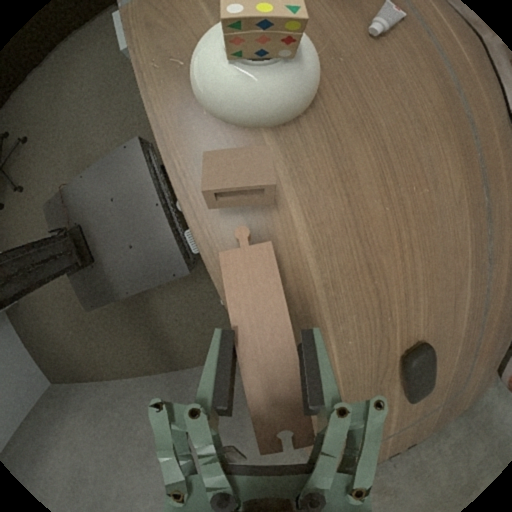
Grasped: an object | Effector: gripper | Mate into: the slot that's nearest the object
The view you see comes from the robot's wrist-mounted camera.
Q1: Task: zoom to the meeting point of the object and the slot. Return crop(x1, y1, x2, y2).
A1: crop(50, 100, 360, 410)
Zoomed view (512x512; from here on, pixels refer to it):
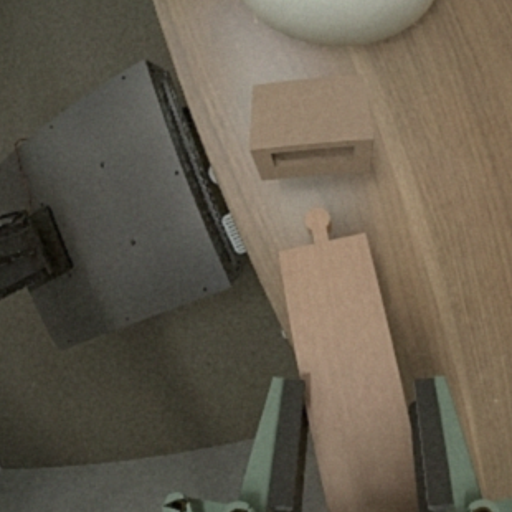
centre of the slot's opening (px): (313, 156)
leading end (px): (316, 212)
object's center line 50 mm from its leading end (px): (337, 318)
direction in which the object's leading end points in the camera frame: [-0.20, -0.92, 0.33]
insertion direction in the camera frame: [-0.08, -0.94, 0.32]
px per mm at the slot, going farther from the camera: 1.1
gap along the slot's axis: 31 mm
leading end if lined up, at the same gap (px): (316, 212)
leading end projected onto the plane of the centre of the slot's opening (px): (312, 156)
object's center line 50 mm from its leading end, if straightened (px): (324, 320)
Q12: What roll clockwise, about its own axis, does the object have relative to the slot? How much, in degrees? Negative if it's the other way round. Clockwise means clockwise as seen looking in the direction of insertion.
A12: -3
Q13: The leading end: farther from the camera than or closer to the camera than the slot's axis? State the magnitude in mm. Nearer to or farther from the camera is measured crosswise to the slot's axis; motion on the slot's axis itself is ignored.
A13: 0 mm
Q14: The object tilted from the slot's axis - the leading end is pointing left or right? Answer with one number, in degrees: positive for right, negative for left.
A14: -7
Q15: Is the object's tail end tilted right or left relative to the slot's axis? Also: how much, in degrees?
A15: right, 7°
